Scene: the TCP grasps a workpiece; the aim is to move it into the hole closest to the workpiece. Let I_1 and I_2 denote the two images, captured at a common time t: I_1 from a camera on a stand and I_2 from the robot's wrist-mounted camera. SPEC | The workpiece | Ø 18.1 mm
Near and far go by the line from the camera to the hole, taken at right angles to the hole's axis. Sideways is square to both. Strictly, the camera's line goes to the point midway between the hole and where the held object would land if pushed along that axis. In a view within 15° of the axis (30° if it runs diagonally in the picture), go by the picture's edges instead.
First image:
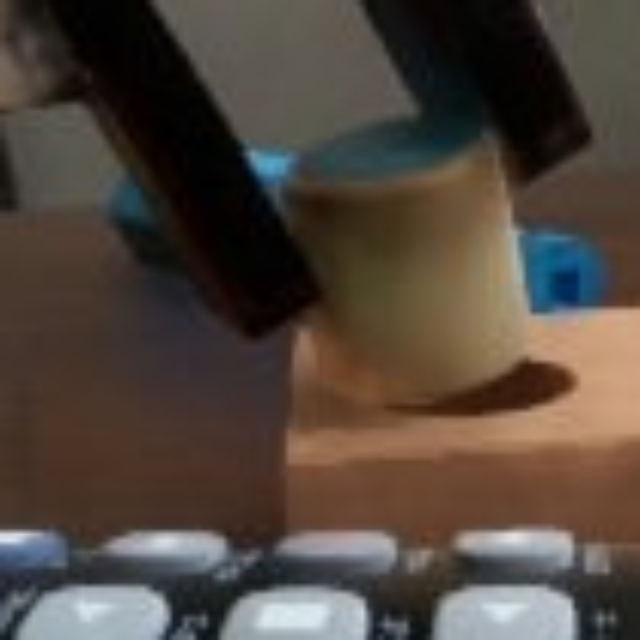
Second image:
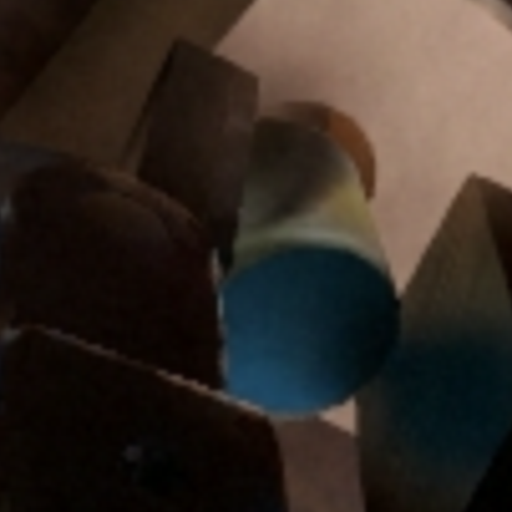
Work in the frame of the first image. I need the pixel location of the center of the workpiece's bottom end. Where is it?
(428, 359)

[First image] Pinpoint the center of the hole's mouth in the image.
(466, 384)

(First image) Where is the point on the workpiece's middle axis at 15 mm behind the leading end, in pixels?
(392, 194)

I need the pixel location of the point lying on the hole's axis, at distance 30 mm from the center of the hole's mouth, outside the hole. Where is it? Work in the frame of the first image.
(446, 32)

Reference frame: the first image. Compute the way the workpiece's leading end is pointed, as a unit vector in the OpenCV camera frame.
[0.25, 0.92, 0.29]

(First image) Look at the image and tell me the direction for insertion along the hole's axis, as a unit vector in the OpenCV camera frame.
[0.09, 0.98, 0.17]

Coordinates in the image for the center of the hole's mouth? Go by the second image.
(278, 194)

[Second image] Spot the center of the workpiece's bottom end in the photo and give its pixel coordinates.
(257, 202)

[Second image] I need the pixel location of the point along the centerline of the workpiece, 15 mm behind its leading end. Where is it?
(283, 308)

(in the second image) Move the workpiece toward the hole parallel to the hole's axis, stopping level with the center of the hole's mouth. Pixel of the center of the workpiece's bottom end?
(247, 186)

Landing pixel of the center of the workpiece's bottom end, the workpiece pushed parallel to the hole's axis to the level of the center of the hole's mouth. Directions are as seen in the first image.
(429, 389)

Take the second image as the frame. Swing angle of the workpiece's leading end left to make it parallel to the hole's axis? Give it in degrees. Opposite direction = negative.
11

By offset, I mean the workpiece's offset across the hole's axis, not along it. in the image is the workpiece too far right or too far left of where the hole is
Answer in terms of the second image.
too far left

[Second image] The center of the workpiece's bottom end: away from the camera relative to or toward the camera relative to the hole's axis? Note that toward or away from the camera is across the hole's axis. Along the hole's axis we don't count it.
Toward

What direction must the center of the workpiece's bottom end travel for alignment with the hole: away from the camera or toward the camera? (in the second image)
Away

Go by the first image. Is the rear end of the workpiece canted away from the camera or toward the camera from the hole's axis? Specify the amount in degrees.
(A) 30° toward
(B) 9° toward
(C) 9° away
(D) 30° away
B

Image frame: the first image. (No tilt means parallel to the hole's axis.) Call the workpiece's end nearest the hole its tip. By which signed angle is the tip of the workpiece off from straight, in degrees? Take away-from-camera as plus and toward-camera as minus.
+9°
